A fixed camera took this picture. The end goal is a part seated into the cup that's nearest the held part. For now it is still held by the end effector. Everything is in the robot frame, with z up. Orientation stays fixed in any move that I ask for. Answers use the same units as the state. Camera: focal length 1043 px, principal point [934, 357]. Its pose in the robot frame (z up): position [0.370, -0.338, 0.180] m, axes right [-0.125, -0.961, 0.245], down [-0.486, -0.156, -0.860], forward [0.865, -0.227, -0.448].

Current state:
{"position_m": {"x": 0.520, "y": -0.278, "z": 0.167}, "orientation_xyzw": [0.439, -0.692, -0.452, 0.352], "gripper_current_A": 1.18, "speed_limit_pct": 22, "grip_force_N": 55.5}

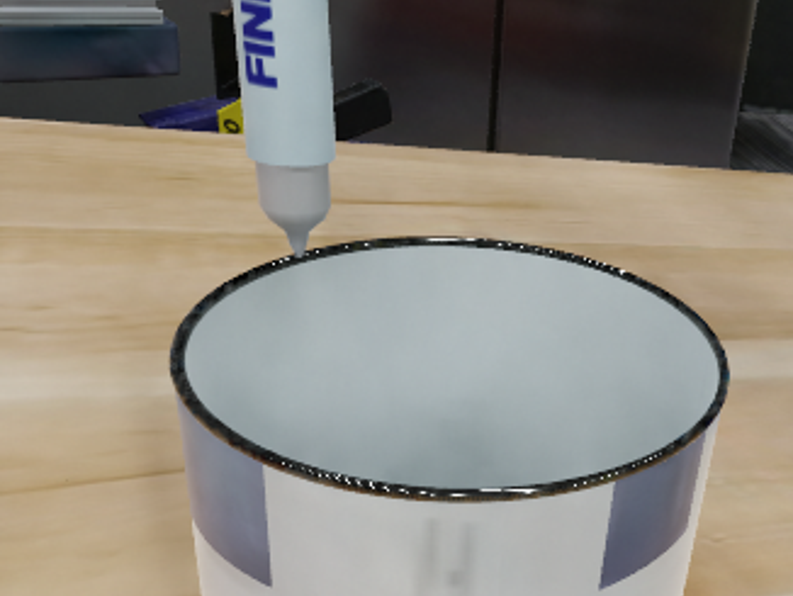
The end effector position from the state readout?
{"x": 0.520, "y": -0.278, "z": 0.167}
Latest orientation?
[0.439, -0.692, -0.452, 0.352]
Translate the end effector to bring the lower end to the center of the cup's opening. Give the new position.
{"x": 0.515, "y": -0.304, "z": 0.160}
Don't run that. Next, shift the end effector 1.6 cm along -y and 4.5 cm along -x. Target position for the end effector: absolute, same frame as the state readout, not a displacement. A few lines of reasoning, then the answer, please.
Now at {"x": 0.520, "y": -0.278, "z": 0.167}
Move by {"x": -0.045, "y": -0.016, "z": 0.000}
x: 0.520 - 0.045 = 0.475
y: -0.278 - 0.016 = -0.294
z: 0.167 + 0.000 = 0.167
Answer: {"x": 0.475, "y": -0.294, "z": 0.167}
